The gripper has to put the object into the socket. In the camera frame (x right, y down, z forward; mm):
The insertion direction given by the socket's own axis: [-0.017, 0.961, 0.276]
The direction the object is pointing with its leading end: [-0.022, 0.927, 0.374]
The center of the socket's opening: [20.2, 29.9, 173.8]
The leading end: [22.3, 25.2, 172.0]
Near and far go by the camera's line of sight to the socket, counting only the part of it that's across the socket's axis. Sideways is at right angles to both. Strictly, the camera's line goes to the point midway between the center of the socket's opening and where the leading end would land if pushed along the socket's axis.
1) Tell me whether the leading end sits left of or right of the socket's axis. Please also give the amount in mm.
Right, 2 mm

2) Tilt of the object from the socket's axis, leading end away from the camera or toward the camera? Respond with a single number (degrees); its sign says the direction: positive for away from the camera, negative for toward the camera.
6

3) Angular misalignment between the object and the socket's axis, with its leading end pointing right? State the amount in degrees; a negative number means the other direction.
-1
